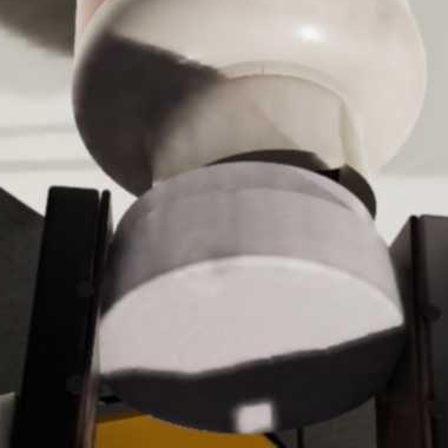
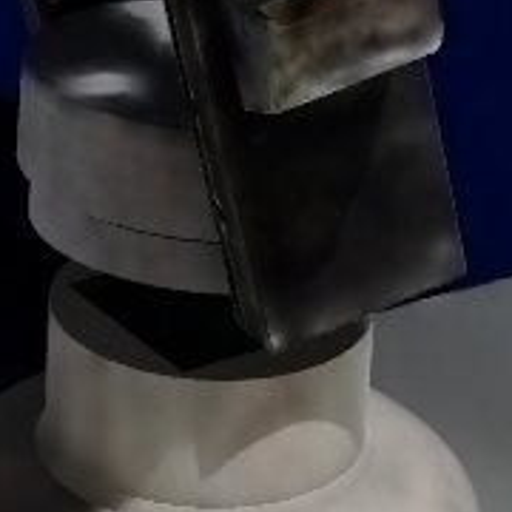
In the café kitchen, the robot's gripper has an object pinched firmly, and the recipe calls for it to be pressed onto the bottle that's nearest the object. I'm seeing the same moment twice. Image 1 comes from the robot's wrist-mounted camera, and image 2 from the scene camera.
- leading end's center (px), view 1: (244, 255)
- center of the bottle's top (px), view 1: (265, 223)
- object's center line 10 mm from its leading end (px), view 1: (247, 315)
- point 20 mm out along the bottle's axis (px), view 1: (281, 346)
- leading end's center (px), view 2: (213, 220)
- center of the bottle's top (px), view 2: (211, 300)
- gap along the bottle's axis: 6.7 mm
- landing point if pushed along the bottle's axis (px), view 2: (210, 280)
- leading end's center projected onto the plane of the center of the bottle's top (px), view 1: (240, 216)
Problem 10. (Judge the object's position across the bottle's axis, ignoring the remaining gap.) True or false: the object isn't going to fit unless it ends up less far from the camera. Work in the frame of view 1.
False
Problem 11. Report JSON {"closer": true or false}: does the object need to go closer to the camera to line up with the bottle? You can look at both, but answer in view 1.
{"closer": false}
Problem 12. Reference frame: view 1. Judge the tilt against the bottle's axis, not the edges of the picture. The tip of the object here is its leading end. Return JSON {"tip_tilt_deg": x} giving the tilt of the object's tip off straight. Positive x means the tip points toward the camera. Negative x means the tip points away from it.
{"tip_tilt_deg": -4}
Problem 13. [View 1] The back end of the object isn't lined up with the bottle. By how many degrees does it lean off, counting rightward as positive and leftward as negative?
-3°
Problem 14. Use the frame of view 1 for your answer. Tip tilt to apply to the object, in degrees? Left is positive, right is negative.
+3°
